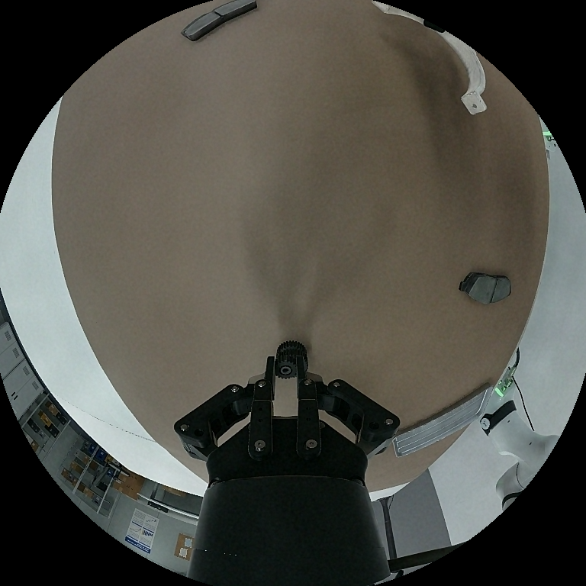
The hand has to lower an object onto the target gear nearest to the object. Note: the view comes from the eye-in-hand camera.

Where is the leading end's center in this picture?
(285, 364)

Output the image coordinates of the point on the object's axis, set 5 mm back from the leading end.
(285, 367)

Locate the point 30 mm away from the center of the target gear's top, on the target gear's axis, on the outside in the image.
(291, 389)

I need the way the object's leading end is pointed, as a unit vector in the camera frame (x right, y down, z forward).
[-0.07, -0.31, 0.95]

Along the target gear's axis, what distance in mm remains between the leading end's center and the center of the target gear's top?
10 mm

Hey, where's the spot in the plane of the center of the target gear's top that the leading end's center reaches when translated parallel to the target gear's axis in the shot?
(285, 357)

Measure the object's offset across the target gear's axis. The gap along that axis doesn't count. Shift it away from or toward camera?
Away
